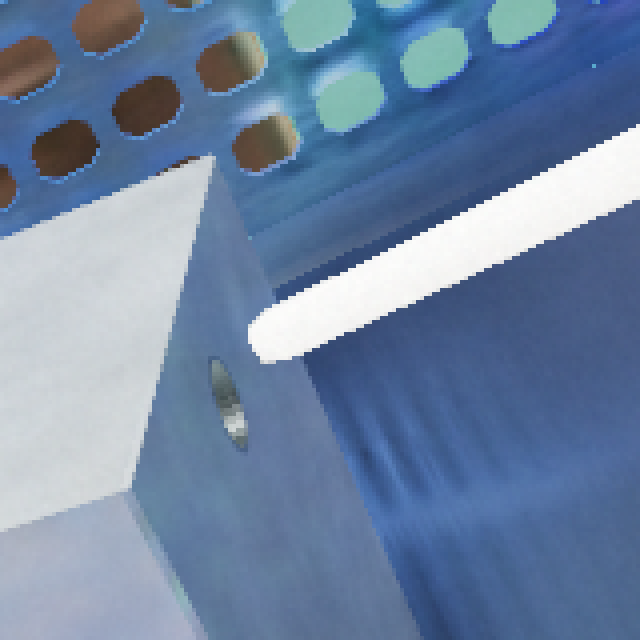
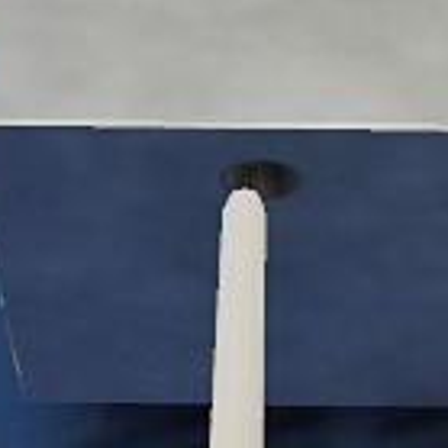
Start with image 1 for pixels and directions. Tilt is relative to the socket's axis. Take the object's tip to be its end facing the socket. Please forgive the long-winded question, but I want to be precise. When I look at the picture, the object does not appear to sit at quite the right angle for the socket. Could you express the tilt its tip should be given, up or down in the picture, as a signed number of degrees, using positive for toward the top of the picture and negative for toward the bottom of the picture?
+6°
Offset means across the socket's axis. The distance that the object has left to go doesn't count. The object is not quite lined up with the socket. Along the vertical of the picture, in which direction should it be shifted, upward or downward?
Downward
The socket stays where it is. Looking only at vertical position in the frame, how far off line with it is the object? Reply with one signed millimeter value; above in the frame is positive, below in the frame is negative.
+4 mm
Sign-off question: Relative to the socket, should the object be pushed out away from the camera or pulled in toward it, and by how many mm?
Out away from the camera, 4 mm
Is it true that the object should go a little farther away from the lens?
Yes
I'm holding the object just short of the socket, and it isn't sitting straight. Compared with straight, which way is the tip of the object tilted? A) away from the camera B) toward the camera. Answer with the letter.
A
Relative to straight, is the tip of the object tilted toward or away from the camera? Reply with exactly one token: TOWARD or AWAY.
AWAY
